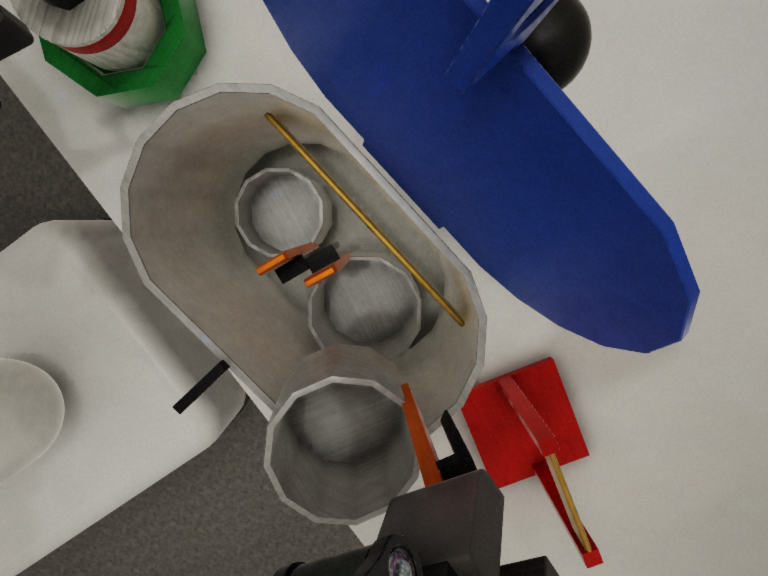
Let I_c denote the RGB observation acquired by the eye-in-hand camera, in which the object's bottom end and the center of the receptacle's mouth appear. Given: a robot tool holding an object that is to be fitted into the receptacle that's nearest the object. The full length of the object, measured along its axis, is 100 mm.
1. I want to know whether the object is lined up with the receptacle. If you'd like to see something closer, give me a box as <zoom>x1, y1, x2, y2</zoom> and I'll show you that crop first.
<zoom>180, 146, 610, 576</zoom>
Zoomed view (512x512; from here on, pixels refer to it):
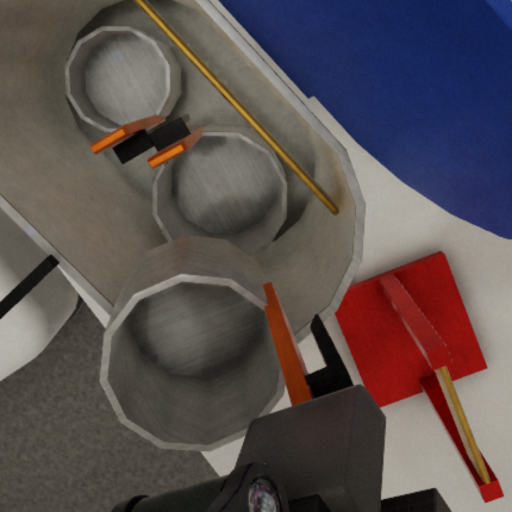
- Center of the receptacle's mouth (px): (219,198)
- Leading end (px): (196,308)
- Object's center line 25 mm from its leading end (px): (196,345)
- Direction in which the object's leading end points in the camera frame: [-0.07, -0.14, 0.99]

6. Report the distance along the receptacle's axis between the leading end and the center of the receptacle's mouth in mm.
Can't tell exactly when looking along the axis: about 64 to 88 mm. A look from the side would help.
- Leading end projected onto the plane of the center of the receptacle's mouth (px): (213,244)

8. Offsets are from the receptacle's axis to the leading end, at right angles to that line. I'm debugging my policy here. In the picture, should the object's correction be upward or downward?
Upward

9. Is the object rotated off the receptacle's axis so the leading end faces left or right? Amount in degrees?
5 degrees left

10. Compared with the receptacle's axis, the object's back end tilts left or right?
Right
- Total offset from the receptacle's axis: 20.4 mm
